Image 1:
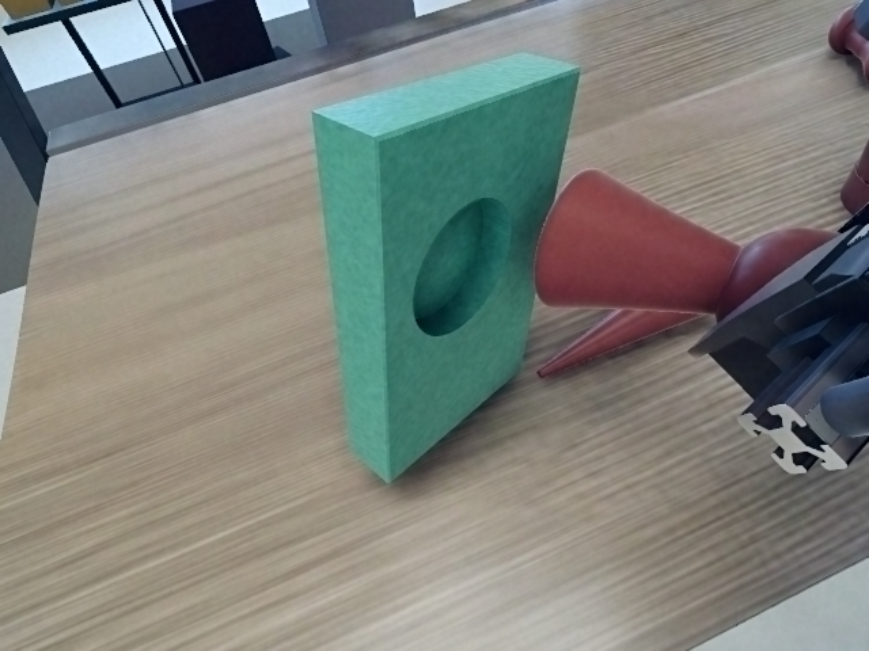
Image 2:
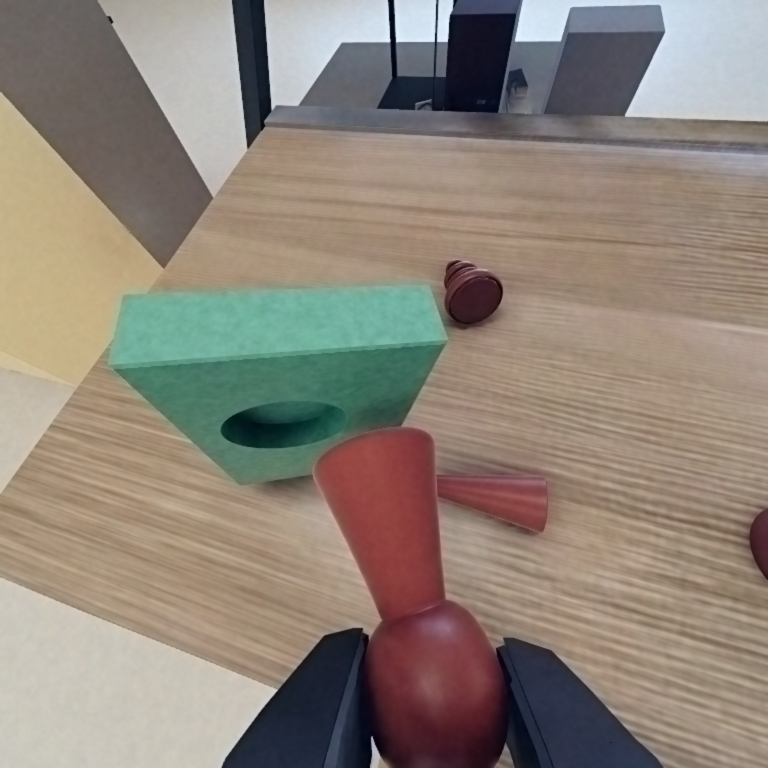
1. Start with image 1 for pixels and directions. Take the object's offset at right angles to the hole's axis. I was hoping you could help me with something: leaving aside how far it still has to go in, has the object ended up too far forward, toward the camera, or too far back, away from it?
back
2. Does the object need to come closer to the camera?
Yes.
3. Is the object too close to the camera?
No.
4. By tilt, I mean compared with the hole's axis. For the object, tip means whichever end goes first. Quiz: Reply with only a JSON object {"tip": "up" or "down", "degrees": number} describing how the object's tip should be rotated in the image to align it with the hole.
{"tip": "up", "degrees": 7}
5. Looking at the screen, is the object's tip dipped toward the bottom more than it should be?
Yes
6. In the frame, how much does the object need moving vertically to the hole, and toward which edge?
19.5 mm, toward the bottom edge
